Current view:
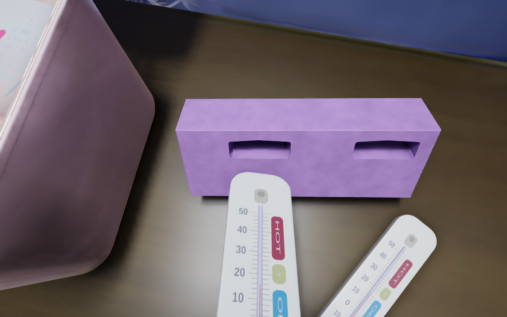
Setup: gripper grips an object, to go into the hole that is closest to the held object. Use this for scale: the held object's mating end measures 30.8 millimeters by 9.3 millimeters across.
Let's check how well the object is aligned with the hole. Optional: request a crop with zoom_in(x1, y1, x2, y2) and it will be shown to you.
zoom_in(170, 97, 390, 317)
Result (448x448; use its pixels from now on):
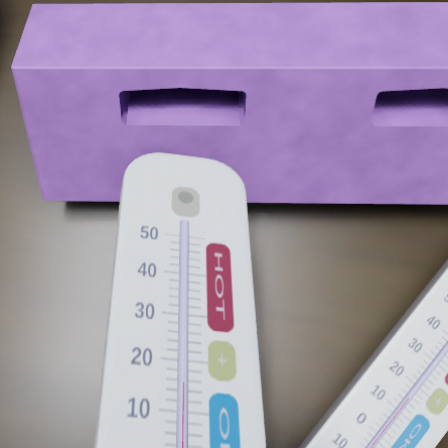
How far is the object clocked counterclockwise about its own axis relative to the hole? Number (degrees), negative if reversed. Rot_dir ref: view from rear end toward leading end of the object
-10
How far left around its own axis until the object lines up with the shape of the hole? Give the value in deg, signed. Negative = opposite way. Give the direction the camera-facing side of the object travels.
10
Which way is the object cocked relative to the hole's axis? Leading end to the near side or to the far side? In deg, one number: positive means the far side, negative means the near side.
0
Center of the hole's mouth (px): (182, 107)
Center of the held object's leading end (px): (183, 165)
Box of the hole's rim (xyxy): [119, 87, 246, 125]
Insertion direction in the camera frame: [0.03, -0.68, 0.73]
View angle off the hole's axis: 41°
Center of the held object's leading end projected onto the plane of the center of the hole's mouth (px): (184, 108)
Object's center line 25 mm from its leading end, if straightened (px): (181, 242)
